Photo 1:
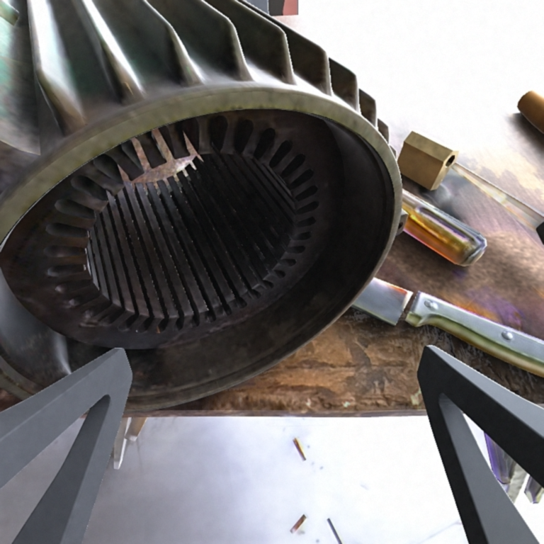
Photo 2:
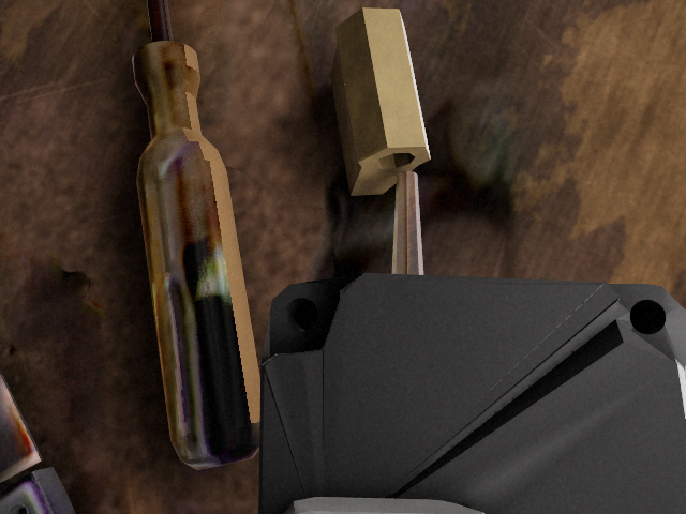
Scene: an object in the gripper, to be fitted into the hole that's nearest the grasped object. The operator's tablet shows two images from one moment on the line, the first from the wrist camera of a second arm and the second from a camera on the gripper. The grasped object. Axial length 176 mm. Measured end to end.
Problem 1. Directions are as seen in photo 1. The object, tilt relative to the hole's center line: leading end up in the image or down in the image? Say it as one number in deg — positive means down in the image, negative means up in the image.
-6

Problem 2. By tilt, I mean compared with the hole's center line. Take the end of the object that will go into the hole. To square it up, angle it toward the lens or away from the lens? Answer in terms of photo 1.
Toward the lens

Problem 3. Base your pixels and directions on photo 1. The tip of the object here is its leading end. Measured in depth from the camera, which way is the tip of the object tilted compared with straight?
Away from the camera

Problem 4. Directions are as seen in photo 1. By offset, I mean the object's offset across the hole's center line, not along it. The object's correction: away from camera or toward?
Toward the camera.
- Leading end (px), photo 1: [454, 165]
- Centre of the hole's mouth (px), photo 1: [450, 161]
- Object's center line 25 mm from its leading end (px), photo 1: [476, 180]
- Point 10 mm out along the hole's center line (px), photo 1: [460, 166]
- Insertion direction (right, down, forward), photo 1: [-0.57, -0.62, 0.54]
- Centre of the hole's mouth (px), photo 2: [394, 161]
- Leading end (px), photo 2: [407, 174]
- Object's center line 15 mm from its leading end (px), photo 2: [407, 224]
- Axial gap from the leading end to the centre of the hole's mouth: 3.4 mm
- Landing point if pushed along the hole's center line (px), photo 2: [404, 163]
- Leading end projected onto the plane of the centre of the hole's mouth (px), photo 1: [450, 163]
